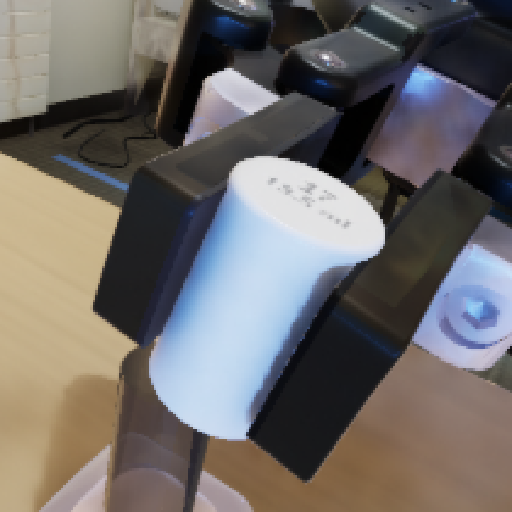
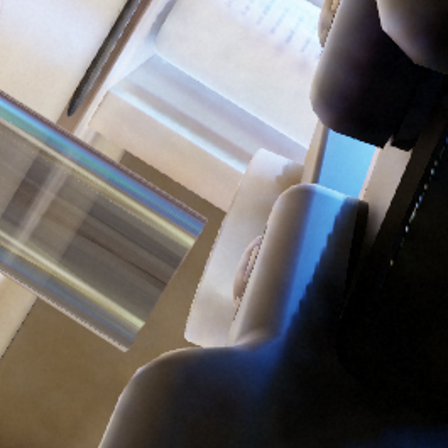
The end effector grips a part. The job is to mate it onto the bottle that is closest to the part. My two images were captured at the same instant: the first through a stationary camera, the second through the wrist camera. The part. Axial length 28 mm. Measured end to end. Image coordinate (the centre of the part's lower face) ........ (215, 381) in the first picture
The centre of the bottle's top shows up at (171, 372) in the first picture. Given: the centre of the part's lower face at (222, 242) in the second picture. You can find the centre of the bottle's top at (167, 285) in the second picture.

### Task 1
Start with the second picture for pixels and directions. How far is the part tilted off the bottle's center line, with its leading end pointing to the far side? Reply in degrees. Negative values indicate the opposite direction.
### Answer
6

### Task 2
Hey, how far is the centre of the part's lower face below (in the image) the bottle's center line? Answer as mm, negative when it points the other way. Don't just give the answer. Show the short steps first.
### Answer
Leading end at (222, 242), bottle at (167, 285)
Gap along the axis ≈ 2.0 mm
Pushed straight on, it lands at (202, 229)
Its miss has a component of 65.5 px toward the top of the picture
Scale that way ≈ 11.9 px/mm
Offset = 65.5 / 11.9 = 5.5 mm
Answer: -5.5

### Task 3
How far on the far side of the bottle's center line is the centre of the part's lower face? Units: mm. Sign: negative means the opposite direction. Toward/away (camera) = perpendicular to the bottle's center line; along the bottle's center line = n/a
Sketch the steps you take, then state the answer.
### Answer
The second picture: leading end at (222, 242), bottle at (167, 285)
The first picture: leading end at (215, 381), bottle at (171, 372)
Let g be the gap along the axis, d the offset away from the second picture's camera, and s the offset downward in the second picture
s ≈ -5.5 mm
In the second picture it looks 2.1 mm out along the axis: 1.0 g - 0.01 d = 2.1
In the first picture it looks 5.5 mm across the axis (right is positive): -0.79 d - 0.62 s = 5.5
Solving: g = 2.1 mm, d = -2.6 mm
Answer: -2.6
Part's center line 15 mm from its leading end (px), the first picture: (262, 291)
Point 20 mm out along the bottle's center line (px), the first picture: (195, 236)
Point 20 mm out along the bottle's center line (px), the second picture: (367, 411)
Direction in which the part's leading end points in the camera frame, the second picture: [-0.93, -0.35, 0.13]
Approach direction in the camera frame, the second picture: [-0.85, -0.52, 0.06]
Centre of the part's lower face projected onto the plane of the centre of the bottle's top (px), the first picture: (212, 394)

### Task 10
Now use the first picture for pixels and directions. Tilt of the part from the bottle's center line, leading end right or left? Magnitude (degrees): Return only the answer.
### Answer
11° left

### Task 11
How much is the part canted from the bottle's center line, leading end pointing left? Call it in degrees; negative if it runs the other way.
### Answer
11
